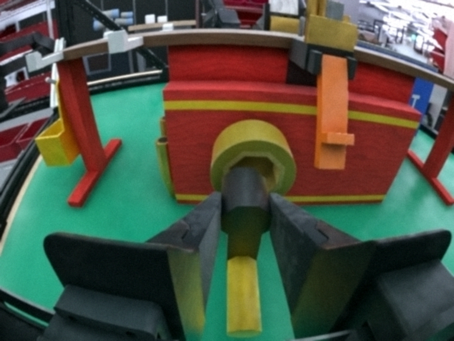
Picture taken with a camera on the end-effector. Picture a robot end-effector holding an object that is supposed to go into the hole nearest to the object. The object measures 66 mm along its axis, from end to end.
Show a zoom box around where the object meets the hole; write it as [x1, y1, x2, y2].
[120, 121, 340, 341]
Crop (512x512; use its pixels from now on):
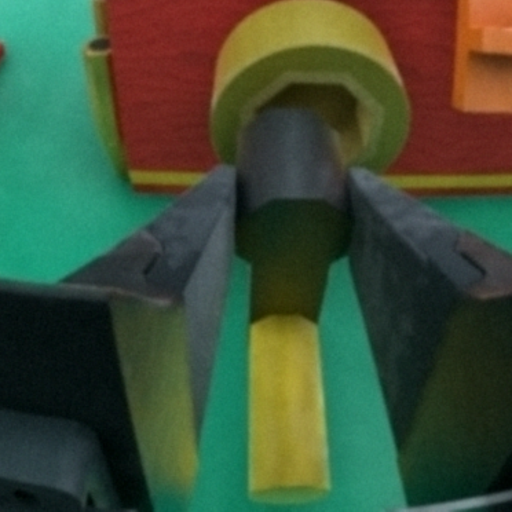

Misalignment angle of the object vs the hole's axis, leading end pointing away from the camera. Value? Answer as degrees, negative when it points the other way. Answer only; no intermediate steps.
+1

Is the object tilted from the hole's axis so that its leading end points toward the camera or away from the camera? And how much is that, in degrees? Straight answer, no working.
Away, 1°

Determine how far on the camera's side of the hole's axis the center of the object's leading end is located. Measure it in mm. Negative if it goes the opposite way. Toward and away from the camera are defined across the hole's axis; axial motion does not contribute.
+2

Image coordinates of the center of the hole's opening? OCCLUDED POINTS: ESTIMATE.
[311, 132]

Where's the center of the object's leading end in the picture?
[286, 148]

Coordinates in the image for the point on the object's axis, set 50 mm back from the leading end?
[301, 349]

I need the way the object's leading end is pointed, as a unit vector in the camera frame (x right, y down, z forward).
[0.00, -0.58, 0.81]

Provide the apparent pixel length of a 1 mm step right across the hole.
4.3

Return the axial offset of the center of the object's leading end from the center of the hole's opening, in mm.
7 mm

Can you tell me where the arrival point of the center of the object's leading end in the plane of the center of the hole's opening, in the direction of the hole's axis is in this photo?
[285, 128]

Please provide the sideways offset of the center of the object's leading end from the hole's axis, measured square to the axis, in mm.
6 mm
